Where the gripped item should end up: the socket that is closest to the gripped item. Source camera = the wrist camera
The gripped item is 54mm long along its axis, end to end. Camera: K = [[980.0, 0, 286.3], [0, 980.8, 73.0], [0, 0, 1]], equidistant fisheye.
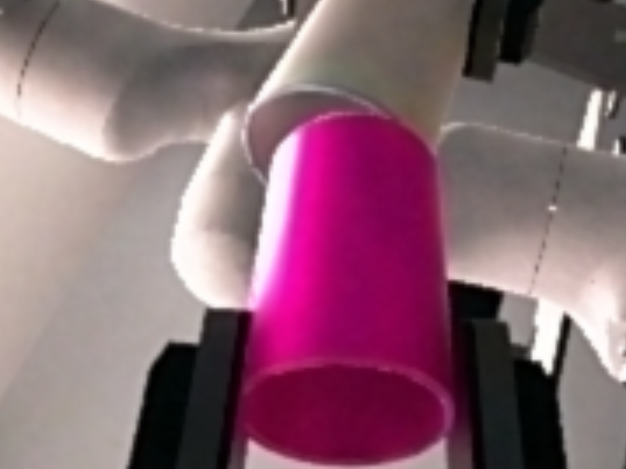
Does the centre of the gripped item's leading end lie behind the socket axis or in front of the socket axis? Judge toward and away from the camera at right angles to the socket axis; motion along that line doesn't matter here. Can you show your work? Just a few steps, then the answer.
Leading end at [356, 161], socket at [331, 159]
Gap along the axis ≈ 3.8 mm
Pushed straight in, it lands at [361, 147]
Its miss has a component of 23.2 px toward the viewer
Scale that way ≈ 3.7 px/mm
Offset = 23.2 / 3.7 = 6.3 mm
So: in front

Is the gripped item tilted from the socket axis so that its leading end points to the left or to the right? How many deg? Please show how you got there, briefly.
Leading end at [356, 161]
50 mm back along its center line: [347, 405]
If it were straight, that would be at [258, 389]
The difference has a component of 87.2 px to the right
At about 6.77 px/mm, that's 87.2 / 6.77 = 12.9 mm
Its rear end leans asin(12.9 / 50) = 15° that way, so its leading end points to the left
So: 15° left
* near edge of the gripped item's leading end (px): [378, 108]
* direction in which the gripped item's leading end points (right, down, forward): [0.07, -0.65, 0.75]
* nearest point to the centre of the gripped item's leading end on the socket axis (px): [325, 173]
